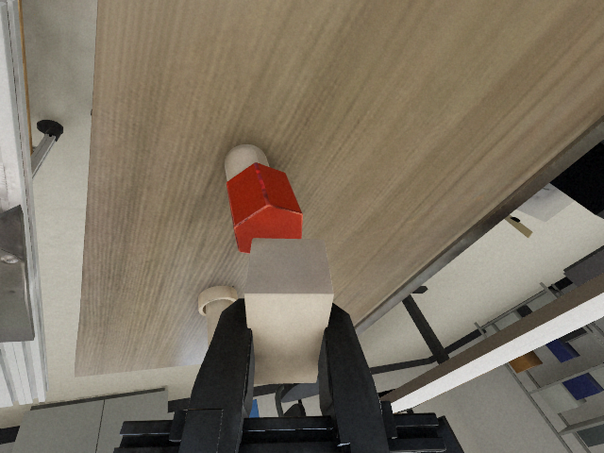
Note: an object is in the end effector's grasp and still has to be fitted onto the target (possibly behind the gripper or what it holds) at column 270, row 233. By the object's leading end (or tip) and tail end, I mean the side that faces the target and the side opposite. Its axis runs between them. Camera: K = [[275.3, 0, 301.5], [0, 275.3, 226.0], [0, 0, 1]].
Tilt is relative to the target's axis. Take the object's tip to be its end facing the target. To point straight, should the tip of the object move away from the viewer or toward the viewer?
toward
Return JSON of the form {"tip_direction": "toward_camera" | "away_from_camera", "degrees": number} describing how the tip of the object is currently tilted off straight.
{"tip_direction": "away_from_camera", "degrees": 13}
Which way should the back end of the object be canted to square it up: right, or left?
It should be canted right.
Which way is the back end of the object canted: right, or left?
It's canted left.
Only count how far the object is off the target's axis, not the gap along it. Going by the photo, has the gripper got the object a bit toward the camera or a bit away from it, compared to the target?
A bit toward the camera, 2 mm.
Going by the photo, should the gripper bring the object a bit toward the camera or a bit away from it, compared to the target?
A bit away from the camera, 2 mm.
